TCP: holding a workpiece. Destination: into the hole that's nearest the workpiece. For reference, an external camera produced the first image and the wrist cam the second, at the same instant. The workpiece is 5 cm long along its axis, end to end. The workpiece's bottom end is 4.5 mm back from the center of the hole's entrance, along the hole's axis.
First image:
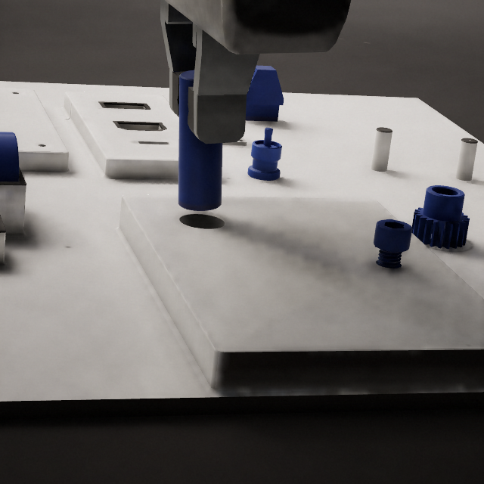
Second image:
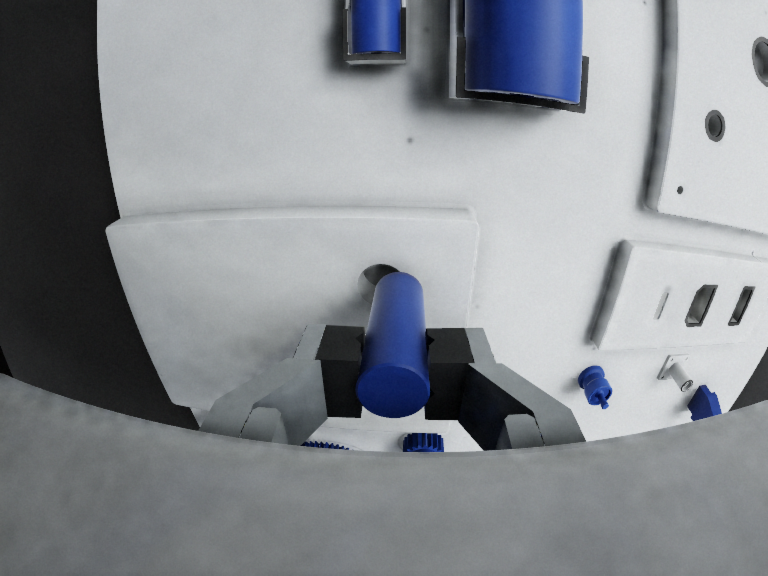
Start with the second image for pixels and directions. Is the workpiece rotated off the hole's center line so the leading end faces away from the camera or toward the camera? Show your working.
If it were straight, the workpiece would be seen about 31° from end-on
It's seen about 26° from end-on
Its tail end leans 31 - 26 = 5° toward the camera, so its leading end points away from the camera
Answer: away

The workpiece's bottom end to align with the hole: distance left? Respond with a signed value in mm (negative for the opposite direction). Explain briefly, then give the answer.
Leading end at [399, 293], hole at [381, 286]
Gap along the axis ≈ 4.5 mm
Pushed straight in, it lands at [399, 287]
Its miss has a component of 17.8 px right
Scale that way ≈ 2.89 px/mm
Offset = 17.8 / 2.89 = 6.2 mm
Answer: 6.2
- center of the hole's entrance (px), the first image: [202, 221]
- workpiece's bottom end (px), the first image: [199, 204]
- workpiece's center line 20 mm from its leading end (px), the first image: [200, 153]
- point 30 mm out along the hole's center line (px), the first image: [210, 143]
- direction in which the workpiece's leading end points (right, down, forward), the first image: [-0.02, 0.94, 0.34]
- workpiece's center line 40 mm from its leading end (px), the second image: [394, 366]
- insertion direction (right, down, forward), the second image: [0.07, -0.49, 0.87]
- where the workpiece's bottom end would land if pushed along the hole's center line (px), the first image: [198, 215]
